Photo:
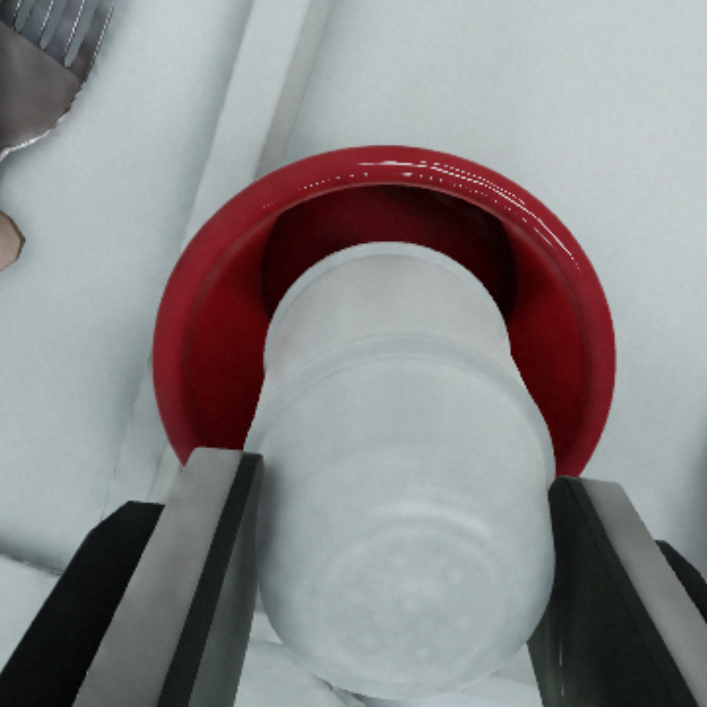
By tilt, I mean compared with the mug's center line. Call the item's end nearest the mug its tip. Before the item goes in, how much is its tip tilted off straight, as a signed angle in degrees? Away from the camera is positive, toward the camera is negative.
+4°

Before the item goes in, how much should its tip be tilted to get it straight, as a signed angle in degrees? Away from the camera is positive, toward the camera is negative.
-4°

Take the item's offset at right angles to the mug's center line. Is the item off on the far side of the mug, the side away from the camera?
No

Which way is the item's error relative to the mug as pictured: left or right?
Right

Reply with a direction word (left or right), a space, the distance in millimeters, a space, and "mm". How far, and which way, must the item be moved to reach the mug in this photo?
left 1 mm

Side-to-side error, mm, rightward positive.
1 mm
